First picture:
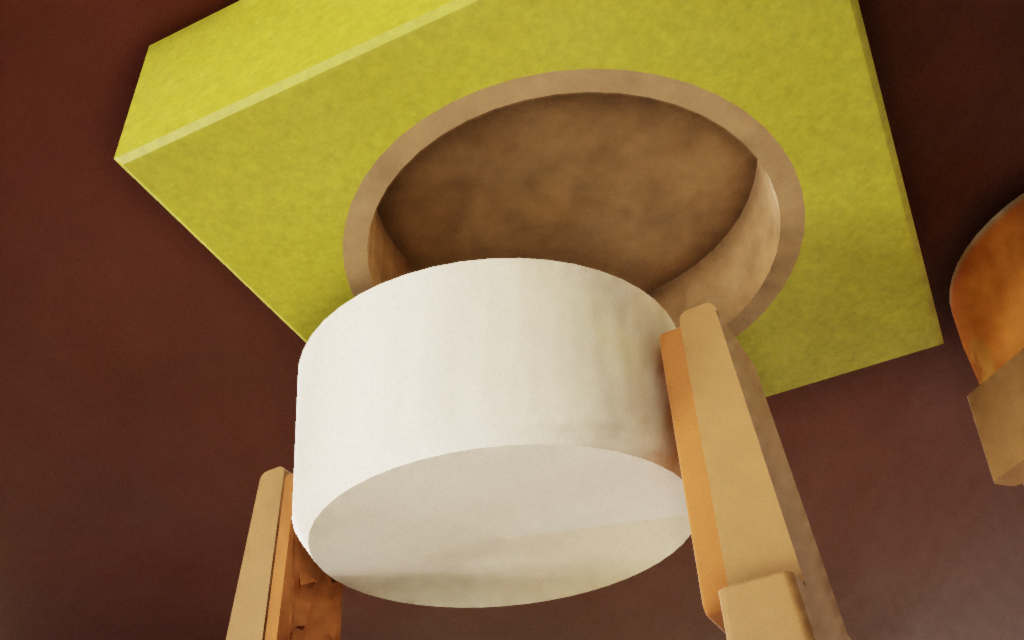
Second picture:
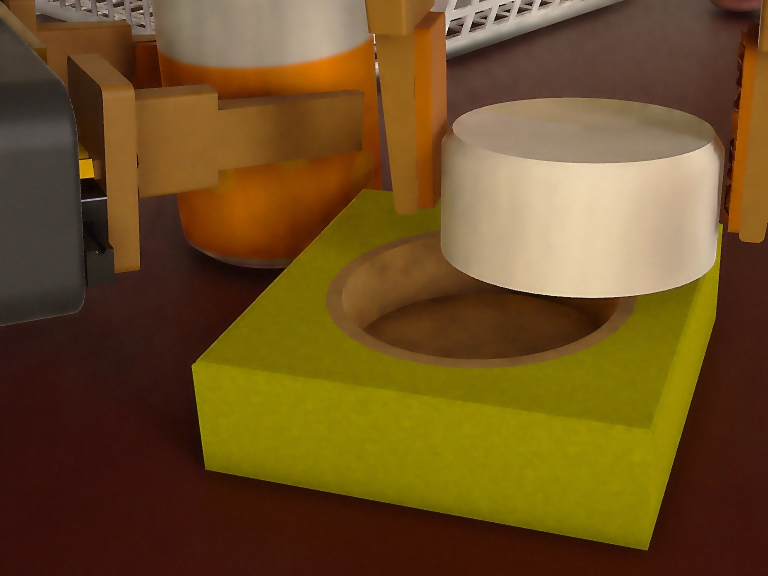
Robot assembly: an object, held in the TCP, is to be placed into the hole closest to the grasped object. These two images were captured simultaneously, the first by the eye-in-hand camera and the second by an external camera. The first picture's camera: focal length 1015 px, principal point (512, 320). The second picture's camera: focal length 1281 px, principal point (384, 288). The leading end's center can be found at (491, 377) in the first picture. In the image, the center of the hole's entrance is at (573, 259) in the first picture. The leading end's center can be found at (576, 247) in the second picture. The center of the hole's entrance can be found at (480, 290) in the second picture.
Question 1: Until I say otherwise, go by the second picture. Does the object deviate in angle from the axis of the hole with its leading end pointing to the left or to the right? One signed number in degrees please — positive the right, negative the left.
-2
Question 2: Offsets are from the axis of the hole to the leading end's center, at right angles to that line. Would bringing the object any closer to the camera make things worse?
No
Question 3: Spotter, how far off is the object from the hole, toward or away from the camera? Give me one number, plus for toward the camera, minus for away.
-4.2 mm
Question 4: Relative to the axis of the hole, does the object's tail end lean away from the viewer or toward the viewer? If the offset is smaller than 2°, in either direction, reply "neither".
away
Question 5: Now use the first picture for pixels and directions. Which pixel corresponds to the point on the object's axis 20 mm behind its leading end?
(503, 513)
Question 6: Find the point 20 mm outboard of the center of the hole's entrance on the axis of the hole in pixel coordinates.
(588, 384)
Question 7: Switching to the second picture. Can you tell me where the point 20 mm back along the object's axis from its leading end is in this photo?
(581, 144)
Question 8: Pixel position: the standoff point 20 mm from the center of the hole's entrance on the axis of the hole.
(478, 193)
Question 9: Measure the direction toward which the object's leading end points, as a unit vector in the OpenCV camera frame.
[0.01, 0.93, 0.37]
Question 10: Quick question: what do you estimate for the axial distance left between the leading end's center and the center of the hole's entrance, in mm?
7.0 mm
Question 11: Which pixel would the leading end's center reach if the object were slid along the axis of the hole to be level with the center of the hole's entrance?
(575, 280)
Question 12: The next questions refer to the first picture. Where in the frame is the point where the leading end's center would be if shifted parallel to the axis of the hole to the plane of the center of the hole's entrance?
(489, 337)
